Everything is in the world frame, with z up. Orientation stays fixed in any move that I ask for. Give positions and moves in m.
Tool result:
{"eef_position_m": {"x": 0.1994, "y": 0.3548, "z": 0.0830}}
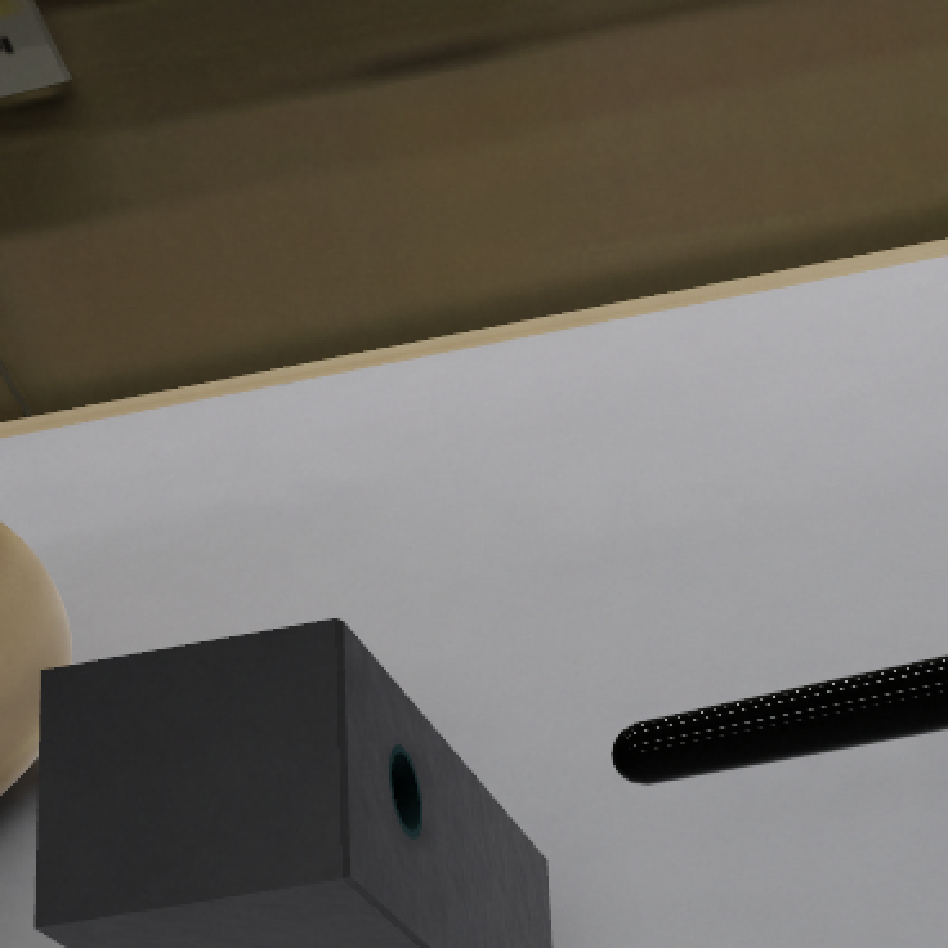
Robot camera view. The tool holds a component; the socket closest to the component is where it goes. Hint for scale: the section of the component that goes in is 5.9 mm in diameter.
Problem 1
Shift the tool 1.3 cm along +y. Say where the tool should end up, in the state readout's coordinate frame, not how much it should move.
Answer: {"x": 0.1994, "y": 0.3678, "z": 0.0830}
